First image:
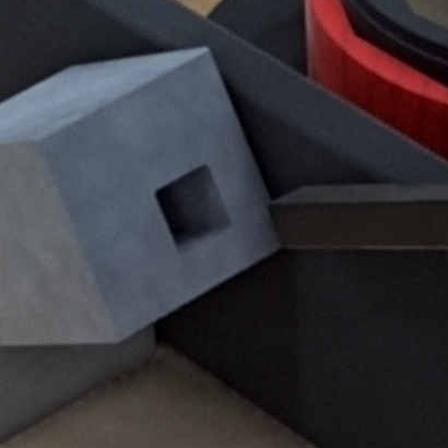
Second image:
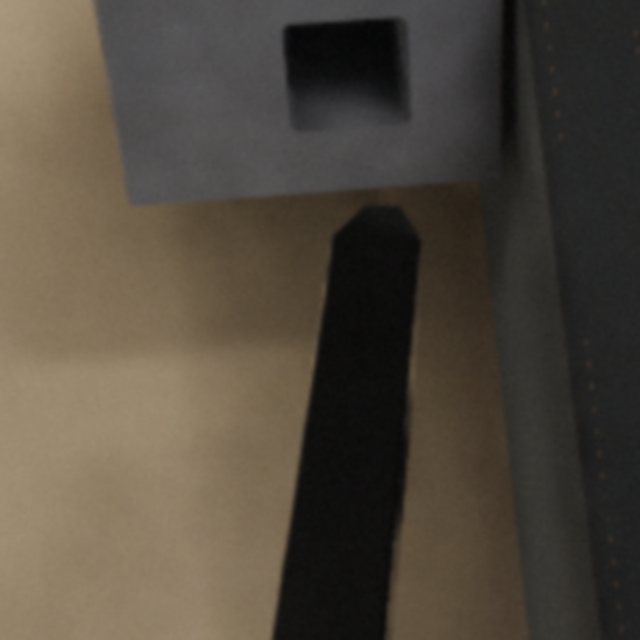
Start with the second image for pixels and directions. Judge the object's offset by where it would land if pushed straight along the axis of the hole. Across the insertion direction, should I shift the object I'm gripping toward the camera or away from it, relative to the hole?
I should shift it toward the camera.
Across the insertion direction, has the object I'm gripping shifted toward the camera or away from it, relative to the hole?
It has shifted away from the camera.
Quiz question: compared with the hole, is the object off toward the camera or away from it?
Away from it
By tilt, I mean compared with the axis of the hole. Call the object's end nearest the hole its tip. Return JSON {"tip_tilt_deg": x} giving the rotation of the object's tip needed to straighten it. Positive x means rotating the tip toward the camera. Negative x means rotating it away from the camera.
{"tip_tilt_deg": 2}
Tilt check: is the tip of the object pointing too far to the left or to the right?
right
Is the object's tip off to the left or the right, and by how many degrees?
The right, 8°
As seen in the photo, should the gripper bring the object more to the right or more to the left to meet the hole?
It should bring it more to the left.
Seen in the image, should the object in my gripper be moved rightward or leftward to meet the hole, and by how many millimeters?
Leftward, 1.1 mm
